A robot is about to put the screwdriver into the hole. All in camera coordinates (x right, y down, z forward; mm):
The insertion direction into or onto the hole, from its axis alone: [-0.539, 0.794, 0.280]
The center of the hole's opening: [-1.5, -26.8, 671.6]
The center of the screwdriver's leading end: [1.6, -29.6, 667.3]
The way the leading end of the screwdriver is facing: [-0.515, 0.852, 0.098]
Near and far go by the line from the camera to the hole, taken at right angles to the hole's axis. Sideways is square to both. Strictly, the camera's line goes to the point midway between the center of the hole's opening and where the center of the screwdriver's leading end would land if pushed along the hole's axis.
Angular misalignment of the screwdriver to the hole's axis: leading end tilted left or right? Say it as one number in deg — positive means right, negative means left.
3
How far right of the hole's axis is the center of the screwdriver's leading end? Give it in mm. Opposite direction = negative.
1.0
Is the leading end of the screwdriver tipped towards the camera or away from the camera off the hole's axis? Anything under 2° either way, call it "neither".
towards
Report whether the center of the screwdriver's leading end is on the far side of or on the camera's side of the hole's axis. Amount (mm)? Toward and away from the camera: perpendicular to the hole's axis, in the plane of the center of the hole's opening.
camera's side, 3.1 mm
